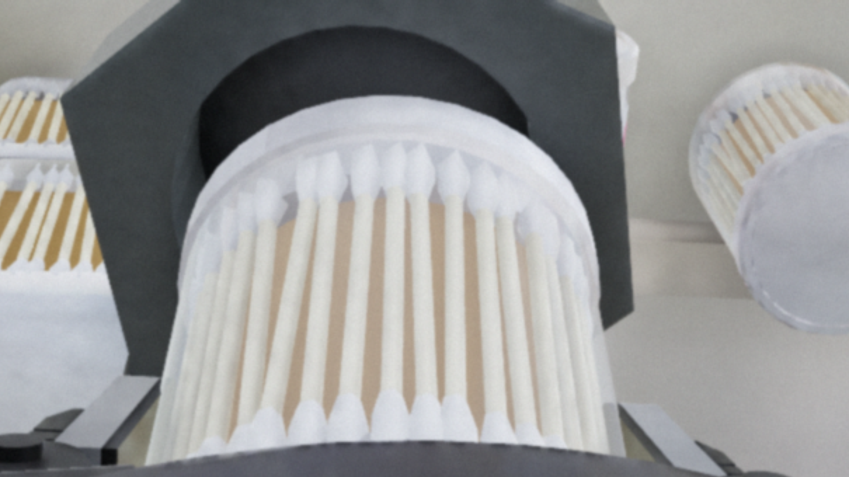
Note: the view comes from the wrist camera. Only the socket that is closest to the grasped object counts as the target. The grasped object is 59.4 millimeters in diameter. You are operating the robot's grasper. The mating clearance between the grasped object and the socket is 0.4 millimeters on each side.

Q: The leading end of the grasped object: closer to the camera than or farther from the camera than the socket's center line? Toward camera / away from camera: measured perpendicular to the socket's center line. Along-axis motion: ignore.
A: Farther
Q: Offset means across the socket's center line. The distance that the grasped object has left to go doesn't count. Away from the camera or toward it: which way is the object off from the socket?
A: away
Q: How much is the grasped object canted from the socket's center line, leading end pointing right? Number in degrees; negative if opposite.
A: +1
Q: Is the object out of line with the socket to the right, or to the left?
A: right
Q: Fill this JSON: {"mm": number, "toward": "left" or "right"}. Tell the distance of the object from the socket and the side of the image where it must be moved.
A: {"mm": 4.4, "toward": "left"}
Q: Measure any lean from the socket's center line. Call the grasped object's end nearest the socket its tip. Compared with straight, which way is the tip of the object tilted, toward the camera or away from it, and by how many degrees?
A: Toward the camera, 13°
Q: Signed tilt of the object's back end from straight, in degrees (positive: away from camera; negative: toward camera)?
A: +13°
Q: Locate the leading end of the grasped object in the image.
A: [391, 269]
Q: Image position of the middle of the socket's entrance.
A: [363, 212]
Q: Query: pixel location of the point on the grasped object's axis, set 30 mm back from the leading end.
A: [390, 412]
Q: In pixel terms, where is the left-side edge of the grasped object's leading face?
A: [185, 265]
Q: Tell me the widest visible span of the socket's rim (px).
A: 378 px
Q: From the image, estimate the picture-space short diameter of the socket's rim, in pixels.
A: 348 px
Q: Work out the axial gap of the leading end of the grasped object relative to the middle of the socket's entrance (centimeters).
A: 1.97 cm
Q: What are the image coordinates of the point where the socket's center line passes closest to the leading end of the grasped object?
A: [361, 263]
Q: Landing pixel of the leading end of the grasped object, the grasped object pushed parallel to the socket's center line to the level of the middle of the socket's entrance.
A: [390, 218]
